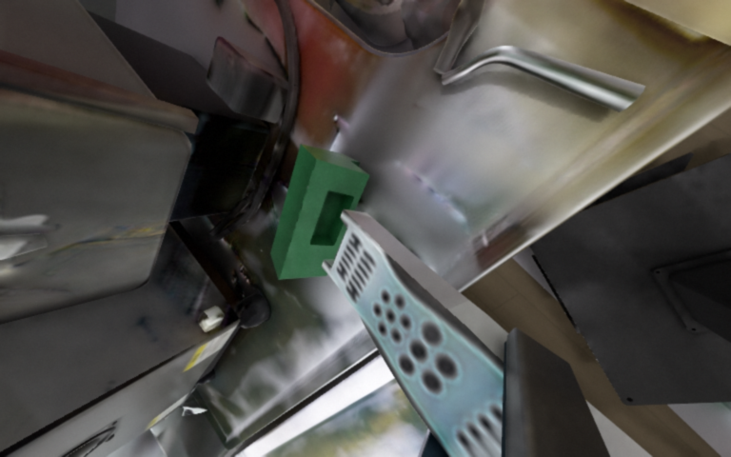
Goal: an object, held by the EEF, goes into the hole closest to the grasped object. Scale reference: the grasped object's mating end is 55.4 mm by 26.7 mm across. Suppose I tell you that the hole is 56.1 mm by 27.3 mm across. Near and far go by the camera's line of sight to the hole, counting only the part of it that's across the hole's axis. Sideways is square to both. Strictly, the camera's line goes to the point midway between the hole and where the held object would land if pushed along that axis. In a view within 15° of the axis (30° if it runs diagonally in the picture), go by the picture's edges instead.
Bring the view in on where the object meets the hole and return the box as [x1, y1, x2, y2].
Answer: [190, 37, 610, 457]
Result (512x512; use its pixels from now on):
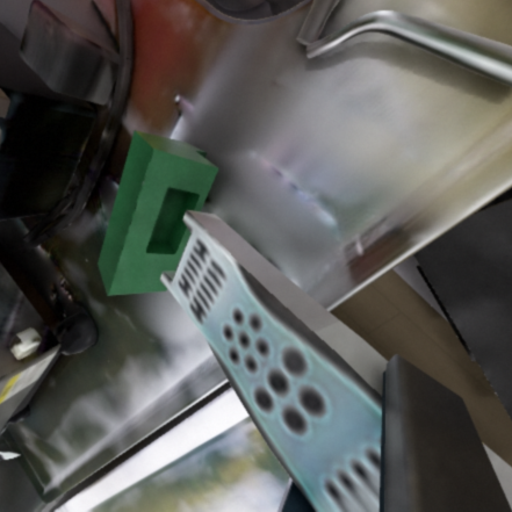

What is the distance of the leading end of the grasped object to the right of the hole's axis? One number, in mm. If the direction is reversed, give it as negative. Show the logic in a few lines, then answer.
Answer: Leading end at [186, 246], hole at [172, 224]
Gap along the axis ≈ 26.9 mm
Pushed straight in, it lands at [171, 226]
Its miss has a component of 1.9 px left
Scale that way ≈ 1.34 px/mm
Offset = 1.9 / 1.34 = 1.4 mm
=> -1.4

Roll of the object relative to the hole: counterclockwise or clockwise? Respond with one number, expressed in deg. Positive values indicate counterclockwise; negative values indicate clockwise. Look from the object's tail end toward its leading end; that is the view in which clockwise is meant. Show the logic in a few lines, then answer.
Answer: Across its leading end, its midline runs from [173, 278] to [201, 211]
Matched to the hole, that would run from [173, 278] to [201, 211]
So it's rolled about 0°
=> 0

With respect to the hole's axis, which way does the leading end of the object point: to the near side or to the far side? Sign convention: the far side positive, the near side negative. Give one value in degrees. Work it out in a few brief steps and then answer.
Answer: If it were straight, the object would be seen about 46° from end-on
It's seen about 49° from end-on
Its tail end leans 49 - 46 = 3° to the far side, so its leading end points to the near side
=> -3

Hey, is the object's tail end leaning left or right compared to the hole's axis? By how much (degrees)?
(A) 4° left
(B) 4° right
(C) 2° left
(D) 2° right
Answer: B
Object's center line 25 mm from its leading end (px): [206, 269]
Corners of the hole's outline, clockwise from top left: [168, 186], [200, 193], [175, 254], [144, 253]
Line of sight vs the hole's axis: 40°
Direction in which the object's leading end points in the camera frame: [-0.57, -0.53, 0.63]
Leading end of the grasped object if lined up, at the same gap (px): [187, 244]
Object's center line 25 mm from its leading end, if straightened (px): [203, 270]
